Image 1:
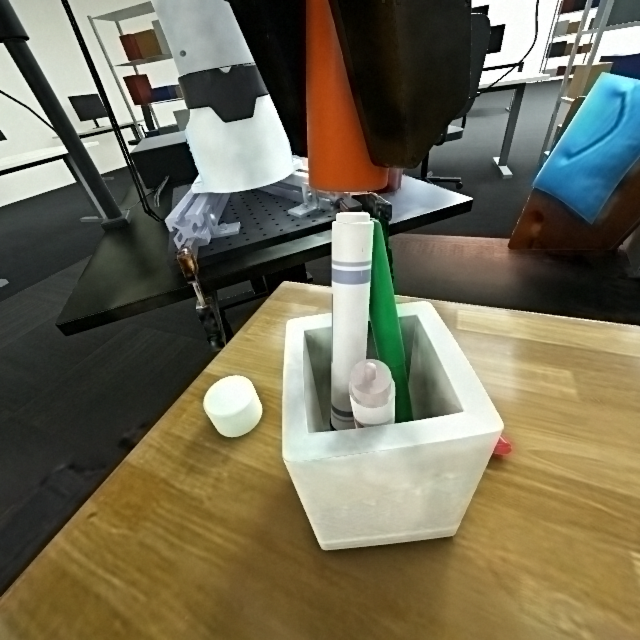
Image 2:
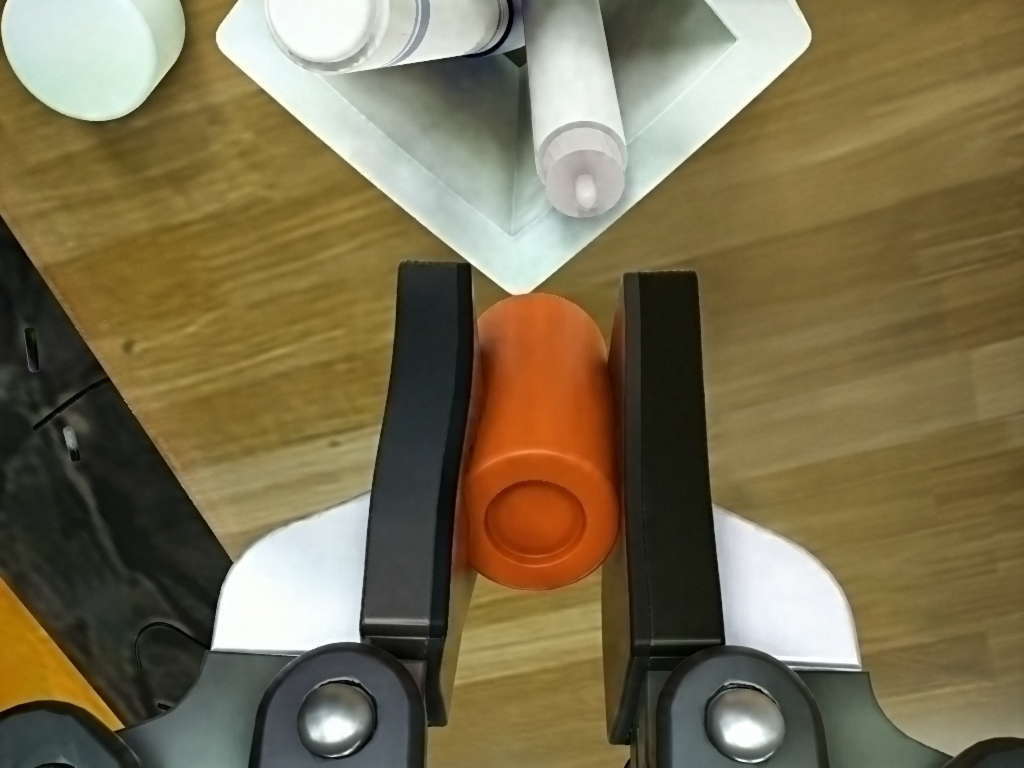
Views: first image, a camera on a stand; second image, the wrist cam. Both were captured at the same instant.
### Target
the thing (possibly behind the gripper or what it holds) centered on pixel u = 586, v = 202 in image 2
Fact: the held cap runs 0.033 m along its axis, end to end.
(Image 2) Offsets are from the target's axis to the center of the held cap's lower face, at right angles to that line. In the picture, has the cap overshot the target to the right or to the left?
It has overshot to the left.
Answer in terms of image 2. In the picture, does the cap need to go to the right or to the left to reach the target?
It needs to go to the right.
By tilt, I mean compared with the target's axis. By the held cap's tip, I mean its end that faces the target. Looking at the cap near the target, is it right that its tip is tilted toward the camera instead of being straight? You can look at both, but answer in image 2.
No
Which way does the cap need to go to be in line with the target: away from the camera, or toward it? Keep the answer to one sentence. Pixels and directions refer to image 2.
It needs to go away from the camera.
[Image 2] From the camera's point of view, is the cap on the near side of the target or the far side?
The near side.
